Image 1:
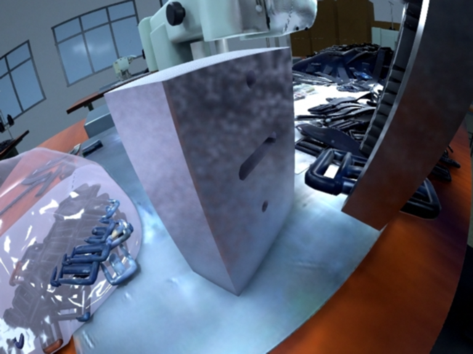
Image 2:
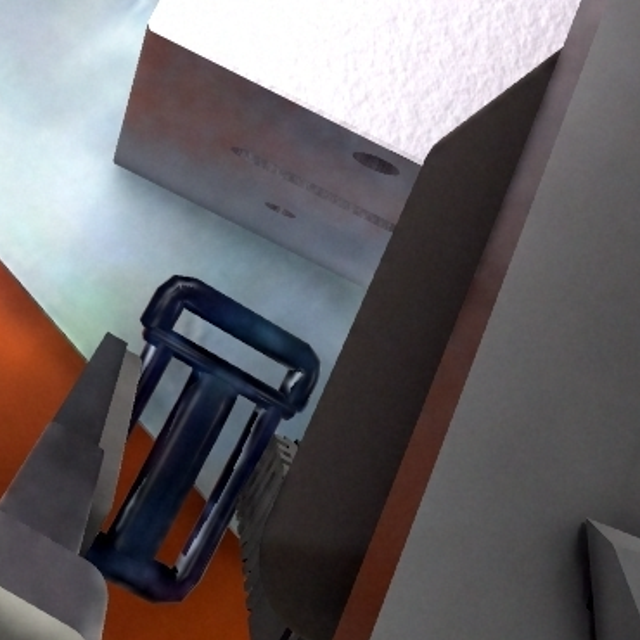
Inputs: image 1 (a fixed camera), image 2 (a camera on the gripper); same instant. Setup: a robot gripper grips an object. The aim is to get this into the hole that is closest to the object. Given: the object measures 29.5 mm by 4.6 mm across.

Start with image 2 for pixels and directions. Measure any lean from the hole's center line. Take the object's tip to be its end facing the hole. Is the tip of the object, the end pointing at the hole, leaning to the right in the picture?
Yes

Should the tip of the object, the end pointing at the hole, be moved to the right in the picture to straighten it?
No

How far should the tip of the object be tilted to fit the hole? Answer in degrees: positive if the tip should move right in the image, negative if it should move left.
-3°

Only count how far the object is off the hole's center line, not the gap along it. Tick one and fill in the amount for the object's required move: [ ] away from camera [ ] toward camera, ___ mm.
Away from camera, 2 mm

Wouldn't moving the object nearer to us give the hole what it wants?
No

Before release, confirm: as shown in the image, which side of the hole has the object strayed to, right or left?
Left
